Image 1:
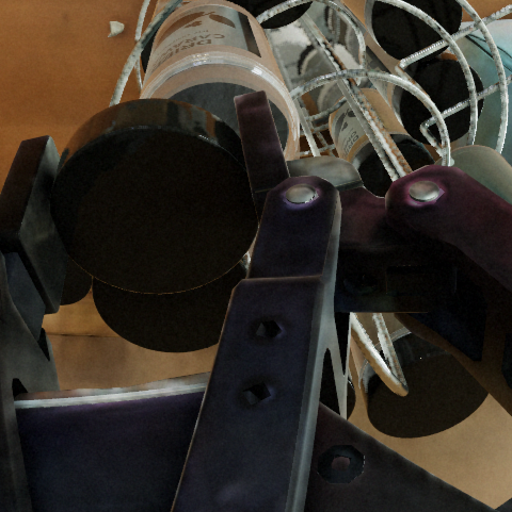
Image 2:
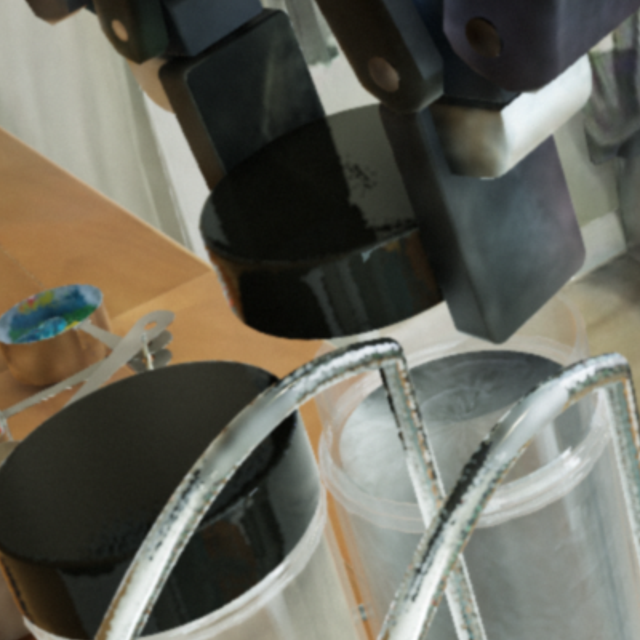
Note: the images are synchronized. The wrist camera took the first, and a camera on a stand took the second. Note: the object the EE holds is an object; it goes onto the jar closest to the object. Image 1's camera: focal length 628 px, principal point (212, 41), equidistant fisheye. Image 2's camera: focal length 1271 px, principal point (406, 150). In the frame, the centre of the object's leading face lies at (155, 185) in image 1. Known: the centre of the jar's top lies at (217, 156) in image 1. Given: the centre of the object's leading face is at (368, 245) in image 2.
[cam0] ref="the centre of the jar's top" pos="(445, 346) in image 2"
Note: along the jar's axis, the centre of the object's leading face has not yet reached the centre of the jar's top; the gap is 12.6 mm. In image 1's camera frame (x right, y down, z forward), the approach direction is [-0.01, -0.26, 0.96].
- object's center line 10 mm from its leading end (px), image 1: (155, 212)
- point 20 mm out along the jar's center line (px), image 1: (219, 197)
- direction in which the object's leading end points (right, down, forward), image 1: [-0.06, -0.36, 0.93]
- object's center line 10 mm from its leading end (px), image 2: (348, 189)
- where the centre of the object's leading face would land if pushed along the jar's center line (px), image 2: (387, 318)
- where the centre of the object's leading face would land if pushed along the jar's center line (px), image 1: (159, 161)

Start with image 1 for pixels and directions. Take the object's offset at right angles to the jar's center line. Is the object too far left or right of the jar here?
left

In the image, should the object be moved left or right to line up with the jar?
Right

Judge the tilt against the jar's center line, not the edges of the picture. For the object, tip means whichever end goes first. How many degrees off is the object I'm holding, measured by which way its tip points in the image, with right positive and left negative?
-3°

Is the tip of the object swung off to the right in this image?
No.

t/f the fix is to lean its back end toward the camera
true

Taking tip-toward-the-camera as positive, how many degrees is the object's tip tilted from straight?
5 degrees

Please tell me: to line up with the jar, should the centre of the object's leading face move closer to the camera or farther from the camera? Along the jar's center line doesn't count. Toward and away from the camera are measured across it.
closer
